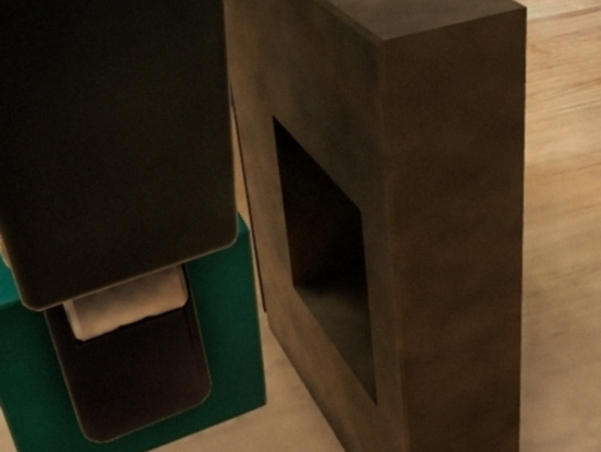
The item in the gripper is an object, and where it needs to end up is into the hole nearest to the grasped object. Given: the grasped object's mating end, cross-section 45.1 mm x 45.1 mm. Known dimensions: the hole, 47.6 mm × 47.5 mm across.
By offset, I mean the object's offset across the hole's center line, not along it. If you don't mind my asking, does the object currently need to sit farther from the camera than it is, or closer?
farther
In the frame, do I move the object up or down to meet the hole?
down
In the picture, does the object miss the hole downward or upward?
It misses upward in the picture.
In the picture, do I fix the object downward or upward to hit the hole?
Fix it downward in the picture.
